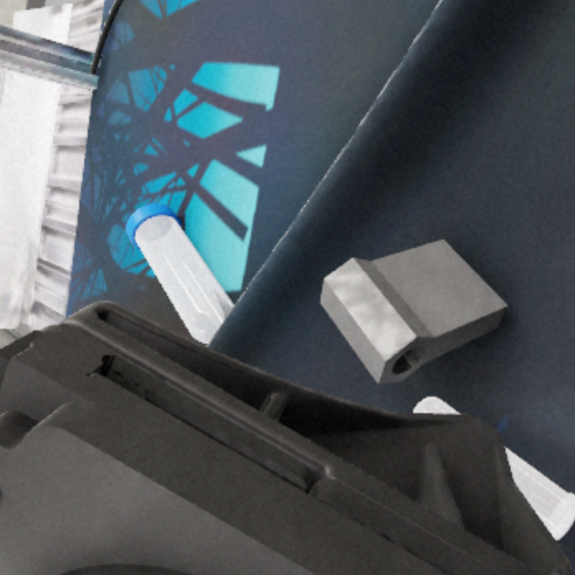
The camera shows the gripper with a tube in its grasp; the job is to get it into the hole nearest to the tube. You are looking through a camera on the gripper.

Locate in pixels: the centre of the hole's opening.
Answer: (408, 360)
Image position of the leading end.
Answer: (416, 406)
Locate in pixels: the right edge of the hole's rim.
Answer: (423, 348)
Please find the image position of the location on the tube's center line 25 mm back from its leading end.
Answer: (483, 456)
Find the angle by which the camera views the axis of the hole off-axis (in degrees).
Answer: 67
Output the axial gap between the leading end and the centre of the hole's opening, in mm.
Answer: 14
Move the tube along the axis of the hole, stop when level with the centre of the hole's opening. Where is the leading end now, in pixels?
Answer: (391, 373)
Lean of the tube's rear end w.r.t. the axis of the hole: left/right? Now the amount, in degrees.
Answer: 17° right
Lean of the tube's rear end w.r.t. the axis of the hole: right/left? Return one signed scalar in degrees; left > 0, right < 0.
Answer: -17
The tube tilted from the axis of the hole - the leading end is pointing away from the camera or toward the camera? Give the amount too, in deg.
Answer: 17° toward
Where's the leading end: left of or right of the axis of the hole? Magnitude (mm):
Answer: 7 mm left
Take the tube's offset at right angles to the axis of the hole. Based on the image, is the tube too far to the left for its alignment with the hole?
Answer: Yes
